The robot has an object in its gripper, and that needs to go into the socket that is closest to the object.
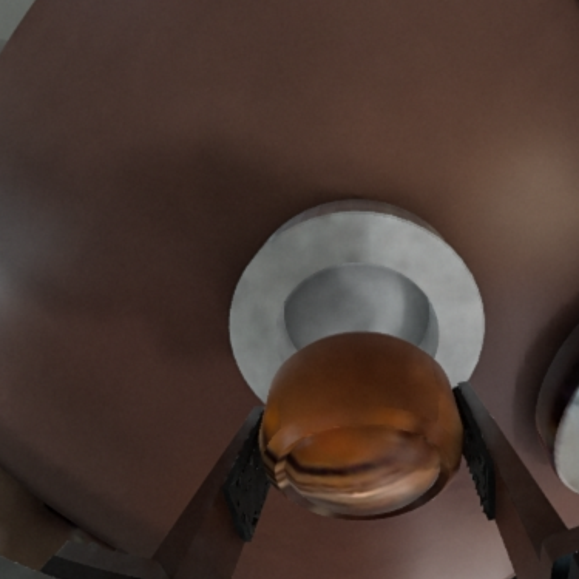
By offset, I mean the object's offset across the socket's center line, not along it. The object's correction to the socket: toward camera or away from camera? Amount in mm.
Toward camera, 7.7 mm.

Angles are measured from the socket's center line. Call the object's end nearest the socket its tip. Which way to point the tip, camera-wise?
Away from the camera.
